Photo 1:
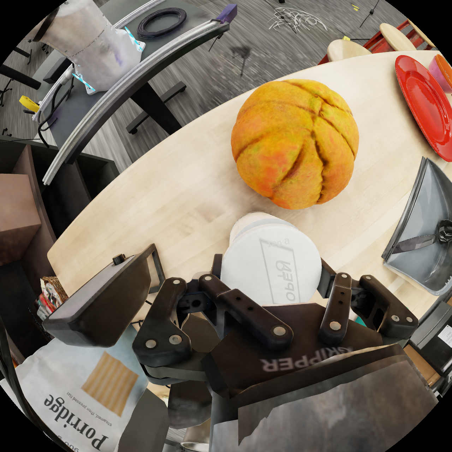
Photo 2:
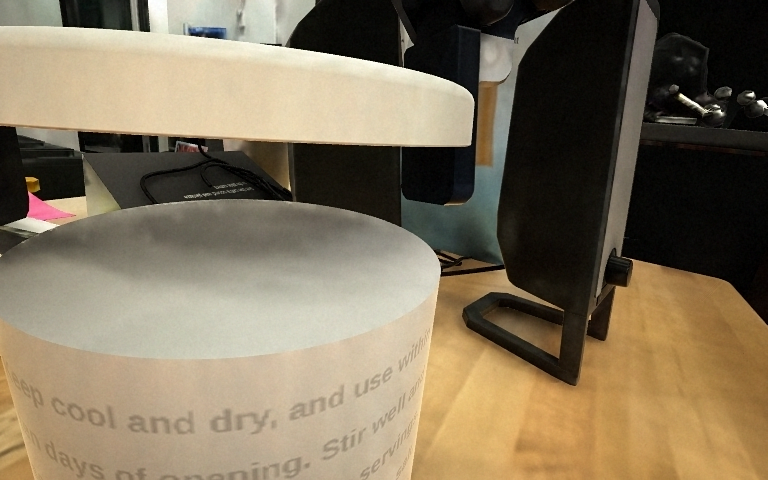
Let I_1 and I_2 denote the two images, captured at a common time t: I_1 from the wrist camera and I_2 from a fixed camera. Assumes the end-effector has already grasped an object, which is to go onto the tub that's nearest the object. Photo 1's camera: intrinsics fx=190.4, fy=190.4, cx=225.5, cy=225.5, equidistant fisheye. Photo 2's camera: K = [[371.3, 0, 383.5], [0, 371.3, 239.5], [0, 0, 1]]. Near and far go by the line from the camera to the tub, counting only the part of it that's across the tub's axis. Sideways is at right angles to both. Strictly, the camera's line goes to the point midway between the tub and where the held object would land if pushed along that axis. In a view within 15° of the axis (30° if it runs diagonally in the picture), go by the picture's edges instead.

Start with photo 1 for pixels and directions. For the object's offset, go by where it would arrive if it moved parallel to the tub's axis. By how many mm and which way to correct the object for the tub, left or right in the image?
4 mm right
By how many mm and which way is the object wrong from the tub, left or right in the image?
4 mm left
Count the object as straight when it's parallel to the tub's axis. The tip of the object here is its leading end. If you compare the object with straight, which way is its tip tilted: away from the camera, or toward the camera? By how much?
Toward the camera, 3 degrees
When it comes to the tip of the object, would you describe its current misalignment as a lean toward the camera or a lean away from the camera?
Toward
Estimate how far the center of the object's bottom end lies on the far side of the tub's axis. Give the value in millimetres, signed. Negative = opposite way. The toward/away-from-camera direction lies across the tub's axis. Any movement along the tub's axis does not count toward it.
3
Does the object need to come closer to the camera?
Yes.
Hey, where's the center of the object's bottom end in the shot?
(271, 273)
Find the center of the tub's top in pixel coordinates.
(270, 260)
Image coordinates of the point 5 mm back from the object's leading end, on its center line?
(272, 276)
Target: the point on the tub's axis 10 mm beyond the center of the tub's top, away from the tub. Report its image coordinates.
(272, 263)
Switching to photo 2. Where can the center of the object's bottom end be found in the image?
(260, 132)
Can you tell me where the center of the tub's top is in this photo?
(253, 242)
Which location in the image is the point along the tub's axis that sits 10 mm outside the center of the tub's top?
(253, 191)
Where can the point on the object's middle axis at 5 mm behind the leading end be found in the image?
(259, 105)
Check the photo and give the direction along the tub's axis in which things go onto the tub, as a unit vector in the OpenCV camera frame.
[-0.10, 0.94, 0.31]
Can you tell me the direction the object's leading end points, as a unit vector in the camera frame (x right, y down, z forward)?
[-0.06, 0.96, 0.28]
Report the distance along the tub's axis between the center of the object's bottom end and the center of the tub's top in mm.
20 mm
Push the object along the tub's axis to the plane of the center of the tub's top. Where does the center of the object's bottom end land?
(260, 234)
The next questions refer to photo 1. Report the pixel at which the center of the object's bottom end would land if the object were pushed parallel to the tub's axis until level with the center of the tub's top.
(267, 265)
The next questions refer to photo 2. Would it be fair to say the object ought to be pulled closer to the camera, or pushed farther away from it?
pulled
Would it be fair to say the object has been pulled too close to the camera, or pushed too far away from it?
pushed
